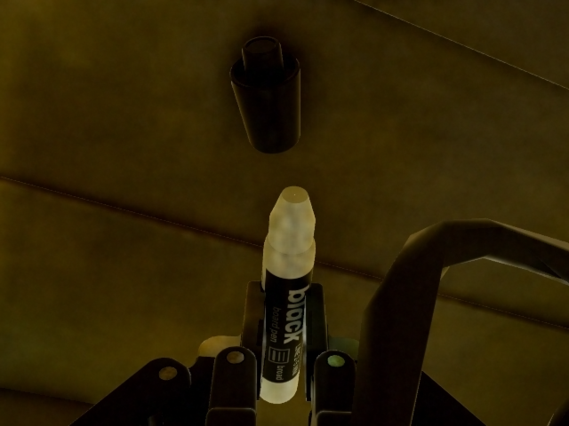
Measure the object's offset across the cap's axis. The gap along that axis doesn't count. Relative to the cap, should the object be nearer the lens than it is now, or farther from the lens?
Farther
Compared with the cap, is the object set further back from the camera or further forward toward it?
Further forward
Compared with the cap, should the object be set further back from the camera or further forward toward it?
Further back
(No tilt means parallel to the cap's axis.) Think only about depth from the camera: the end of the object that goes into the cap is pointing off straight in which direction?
Away from the camera
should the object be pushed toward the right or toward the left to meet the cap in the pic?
toward the left
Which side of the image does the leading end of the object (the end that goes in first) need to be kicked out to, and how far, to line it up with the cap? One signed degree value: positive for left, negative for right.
10°
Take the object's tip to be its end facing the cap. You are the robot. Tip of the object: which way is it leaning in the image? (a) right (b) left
a
